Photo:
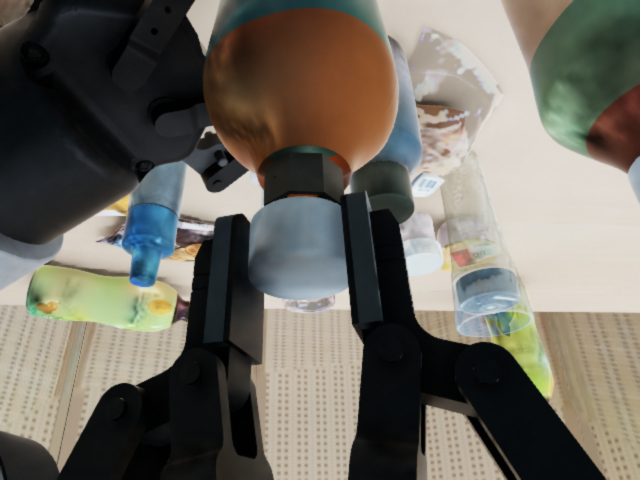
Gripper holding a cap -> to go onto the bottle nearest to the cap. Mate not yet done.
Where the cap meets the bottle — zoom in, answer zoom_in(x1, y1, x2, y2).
zoom_in(220, 160, 400, 340)
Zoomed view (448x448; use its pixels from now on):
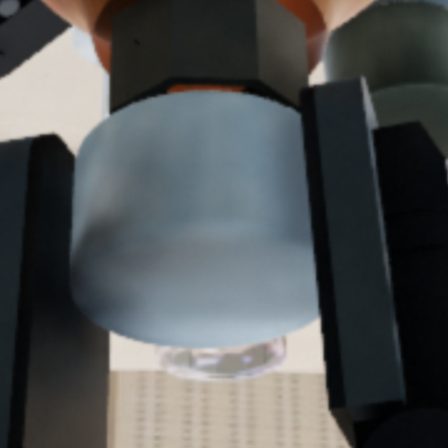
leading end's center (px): [204, 162]
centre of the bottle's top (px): [208, 137]
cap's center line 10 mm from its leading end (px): [206, 238]
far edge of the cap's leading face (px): [205, 226]
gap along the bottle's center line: 1.9 mm
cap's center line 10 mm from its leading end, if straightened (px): [205, 238]
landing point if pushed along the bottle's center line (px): [204, 148]

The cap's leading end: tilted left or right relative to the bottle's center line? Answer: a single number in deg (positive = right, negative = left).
-0.3

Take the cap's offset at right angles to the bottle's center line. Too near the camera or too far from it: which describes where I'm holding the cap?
Too far from it.

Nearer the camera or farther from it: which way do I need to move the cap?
Nearer the camera.
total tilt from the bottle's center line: 0.3°
